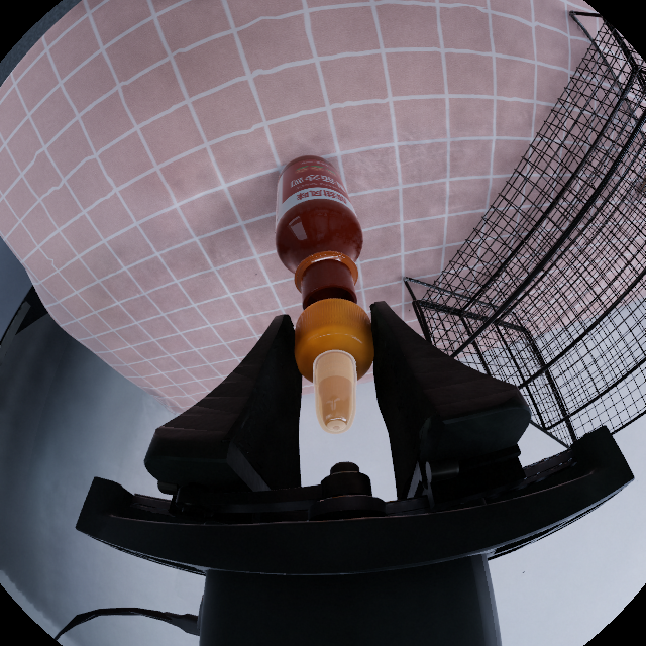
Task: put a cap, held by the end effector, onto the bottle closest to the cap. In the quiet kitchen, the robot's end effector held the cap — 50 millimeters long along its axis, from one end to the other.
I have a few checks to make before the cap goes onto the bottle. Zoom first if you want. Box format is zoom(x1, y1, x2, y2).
zoom(190, 210, 480, 500)
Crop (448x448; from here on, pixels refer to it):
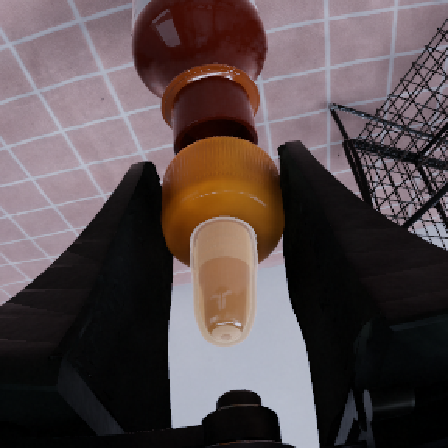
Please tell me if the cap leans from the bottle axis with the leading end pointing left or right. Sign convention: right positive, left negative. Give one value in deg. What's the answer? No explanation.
3
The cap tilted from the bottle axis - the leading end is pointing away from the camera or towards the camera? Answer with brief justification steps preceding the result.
If it were straight, the cap would be seen about 52° from end-on
It's seen about 36° from end-on
Its back end leans 52 - 36 = 16° towards the camera, so its leading end points away from the camera
So: Away
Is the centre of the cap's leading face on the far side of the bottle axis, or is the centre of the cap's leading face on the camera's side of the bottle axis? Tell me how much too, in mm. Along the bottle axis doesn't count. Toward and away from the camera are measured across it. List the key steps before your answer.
Leading end at (221, 186), bottle at (216, 147)
Gap along the axis ≈ 12.6 mm
Pushed straight on, it lands at (216, 153)
Its miss has a component of 5.8 px away from the camera
Scale that way ≈ 2.34 px/mm
Offset = 5.8 / 2.34 = 2.5 mm
So: 2.5 mm to the far side
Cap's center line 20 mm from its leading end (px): (224, 236)
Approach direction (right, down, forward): [-0.10, -0.76, 0.64]
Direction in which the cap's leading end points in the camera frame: [-0.01, -0.56, 0.83]
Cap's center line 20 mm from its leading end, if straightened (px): (231, 250)
